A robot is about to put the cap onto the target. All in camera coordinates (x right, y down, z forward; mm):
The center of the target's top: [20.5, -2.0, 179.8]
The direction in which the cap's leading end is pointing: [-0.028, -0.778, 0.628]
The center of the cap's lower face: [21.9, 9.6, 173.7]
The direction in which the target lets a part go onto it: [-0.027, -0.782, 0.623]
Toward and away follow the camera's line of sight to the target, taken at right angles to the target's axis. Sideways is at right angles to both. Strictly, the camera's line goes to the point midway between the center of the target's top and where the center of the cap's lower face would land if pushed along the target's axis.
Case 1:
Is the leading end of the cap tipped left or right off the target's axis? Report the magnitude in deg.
0°
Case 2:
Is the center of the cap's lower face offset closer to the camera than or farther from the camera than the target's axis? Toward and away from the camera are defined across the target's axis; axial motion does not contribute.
Farther
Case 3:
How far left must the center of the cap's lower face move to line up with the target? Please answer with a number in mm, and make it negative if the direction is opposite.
0.6
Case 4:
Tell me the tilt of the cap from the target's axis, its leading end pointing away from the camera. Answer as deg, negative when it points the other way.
0
